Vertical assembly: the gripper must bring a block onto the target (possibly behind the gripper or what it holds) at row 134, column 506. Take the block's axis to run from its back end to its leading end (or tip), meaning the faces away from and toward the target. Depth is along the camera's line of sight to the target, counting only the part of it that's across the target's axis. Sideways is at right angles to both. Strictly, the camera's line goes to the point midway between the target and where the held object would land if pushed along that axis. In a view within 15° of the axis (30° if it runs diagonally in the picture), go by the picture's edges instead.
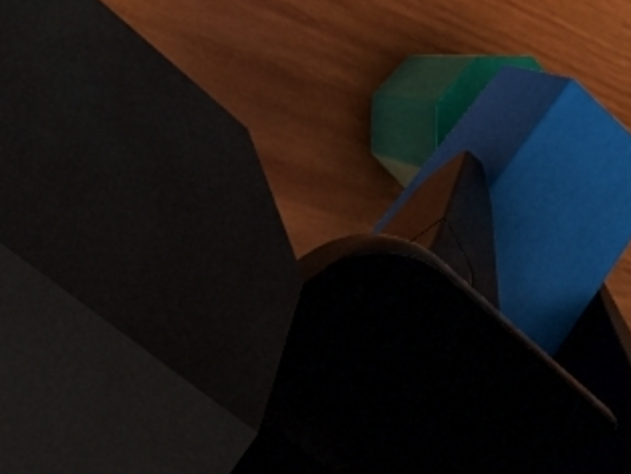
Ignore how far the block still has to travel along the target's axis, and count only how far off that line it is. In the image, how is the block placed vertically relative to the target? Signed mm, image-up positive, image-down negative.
-20 mm
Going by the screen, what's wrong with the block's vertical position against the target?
It's low
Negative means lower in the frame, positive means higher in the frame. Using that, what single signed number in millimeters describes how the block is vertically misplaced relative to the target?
-20 mm
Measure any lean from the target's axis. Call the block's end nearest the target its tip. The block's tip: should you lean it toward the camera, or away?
toward
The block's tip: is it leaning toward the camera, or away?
away
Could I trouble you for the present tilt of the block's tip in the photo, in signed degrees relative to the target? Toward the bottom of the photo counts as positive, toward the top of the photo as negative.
-5°
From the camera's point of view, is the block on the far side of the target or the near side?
The near side
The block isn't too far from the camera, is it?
No, it isn't.
